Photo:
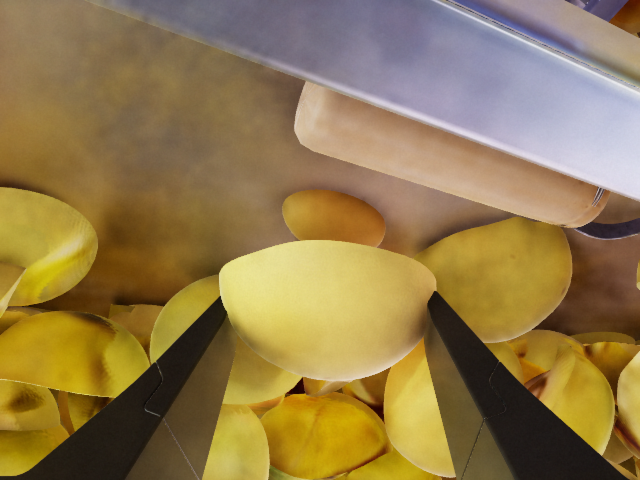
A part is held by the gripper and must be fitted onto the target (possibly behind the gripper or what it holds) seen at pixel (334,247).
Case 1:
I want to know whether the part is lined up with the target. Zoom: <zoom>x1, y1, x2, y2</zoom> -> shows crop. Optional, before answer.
<zoom>70, 70, 440, 440</zoom>
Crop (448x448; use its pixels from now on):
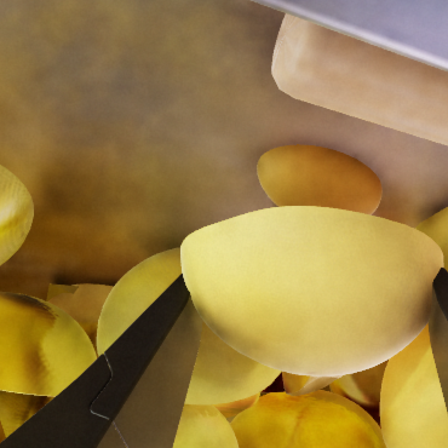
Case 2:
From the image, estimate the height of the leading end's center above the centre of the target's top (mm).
20 mm
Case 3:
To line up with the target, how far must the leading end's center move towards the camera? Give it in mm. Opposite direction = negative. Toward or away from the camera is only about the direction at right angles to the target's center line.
-8
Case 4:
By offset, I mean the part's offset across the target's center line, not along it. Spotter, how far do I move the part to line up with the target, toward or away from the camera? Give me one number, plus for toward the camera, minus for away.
-8 mm
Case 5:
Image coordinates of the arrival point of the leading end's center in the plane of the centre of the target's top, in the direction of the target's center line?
[314, 198]
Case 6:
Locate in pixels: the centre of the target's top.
[320, 215]
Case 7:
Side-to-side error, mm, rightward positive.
-2 mm
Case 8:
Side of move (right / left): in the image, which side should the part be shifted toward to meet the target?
Right
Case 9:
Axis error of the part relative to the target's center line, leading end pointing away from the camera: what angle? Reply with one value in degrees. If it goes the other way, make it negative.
-9
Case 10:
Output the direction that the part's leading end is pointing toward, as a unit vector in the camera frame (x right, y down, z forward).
[-0.01, -0.89, 0.45]
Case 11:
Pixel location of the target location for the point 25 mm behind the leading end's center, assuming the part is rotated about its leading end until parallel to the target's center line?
[315, 351]
